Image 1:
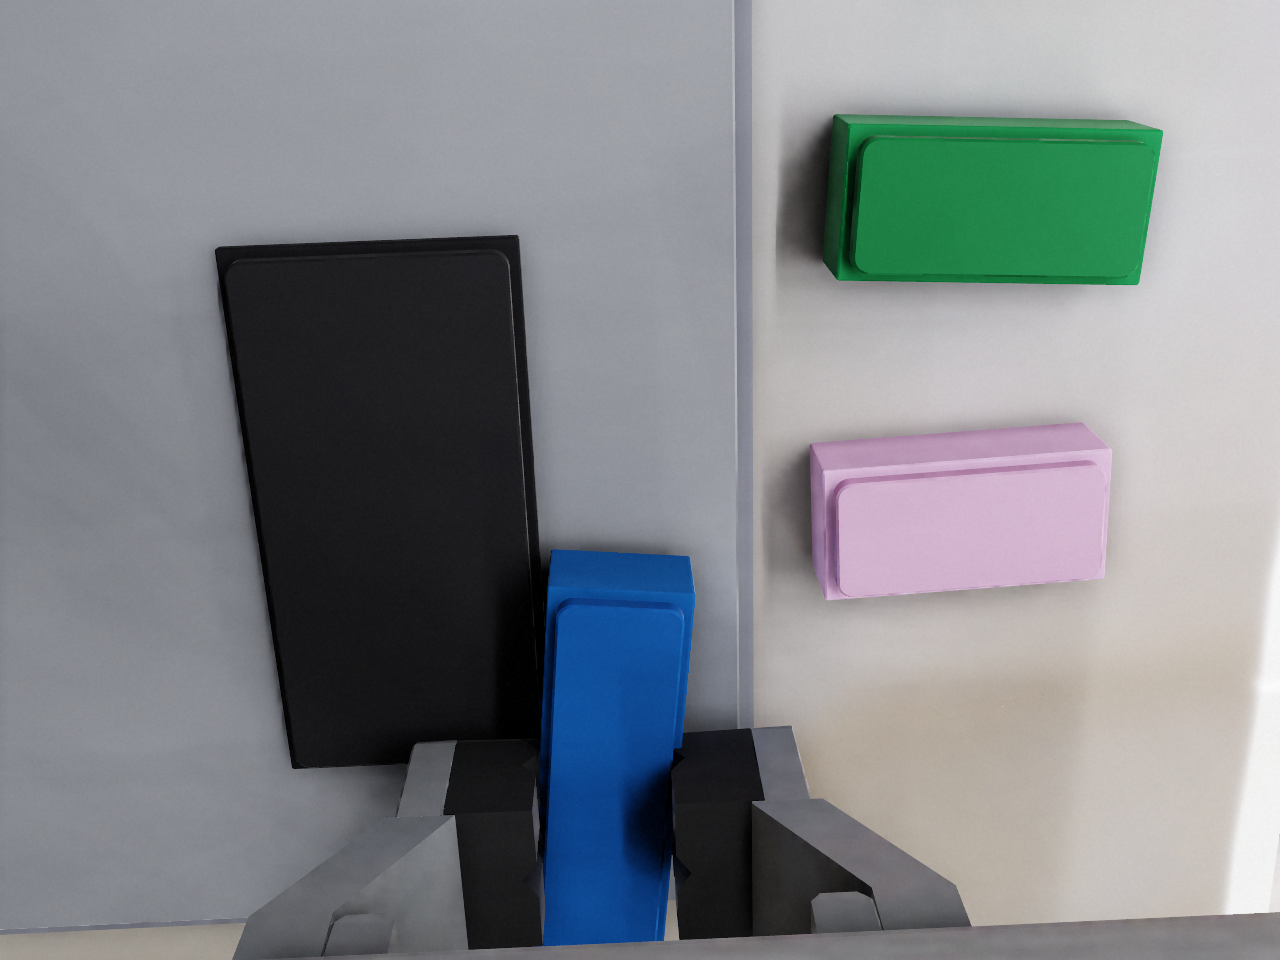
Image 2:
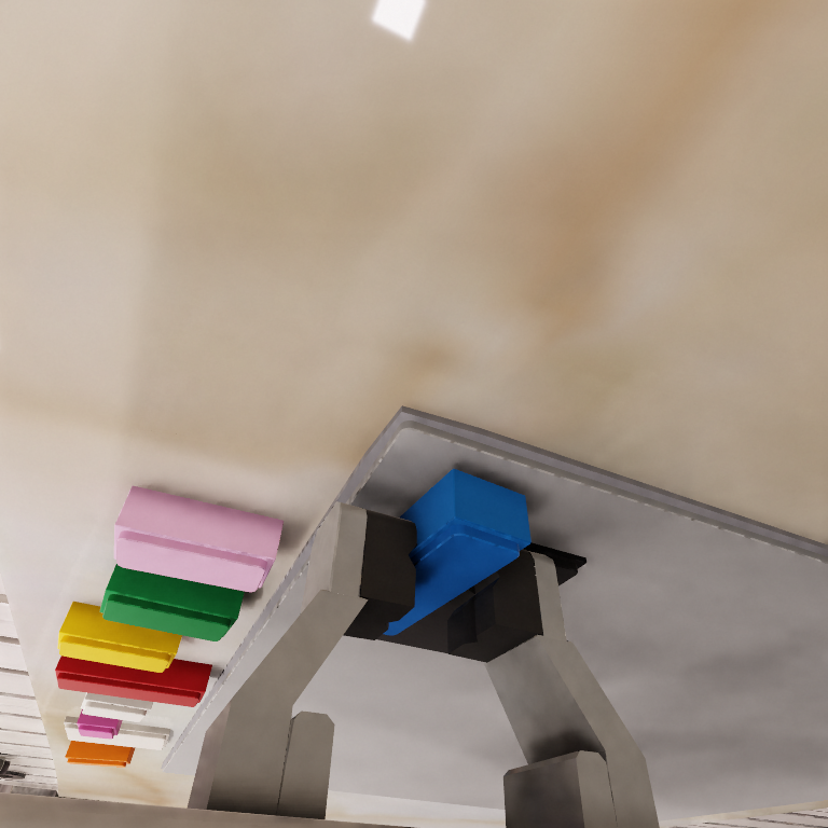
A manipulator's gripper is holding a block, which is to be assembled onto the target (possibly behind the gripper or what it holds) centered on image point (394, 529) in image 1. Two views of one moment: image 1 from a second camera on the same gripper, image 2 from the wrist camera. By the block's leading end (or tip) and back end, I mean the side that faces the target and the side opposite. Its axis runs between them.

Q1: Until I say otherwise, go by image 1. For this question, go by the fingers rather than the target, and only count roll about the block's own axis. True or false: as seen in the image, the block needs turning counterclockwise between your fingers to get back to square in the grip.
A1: True

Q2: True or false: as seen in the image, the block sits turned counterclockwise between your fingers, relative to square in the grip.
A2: False

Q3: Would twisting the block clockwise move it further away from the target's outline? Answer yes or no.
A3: Yes

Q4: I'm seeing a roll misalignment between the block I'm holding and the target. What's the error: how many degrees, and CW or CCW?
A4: 6° CW

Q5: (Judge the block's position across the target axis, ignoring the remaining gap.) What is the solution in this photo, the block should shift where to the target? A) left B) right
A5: A

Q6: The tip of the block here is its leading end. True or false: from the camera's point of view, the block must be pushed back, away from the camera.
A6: False

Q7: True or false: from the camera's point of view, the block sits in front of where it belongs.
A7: False
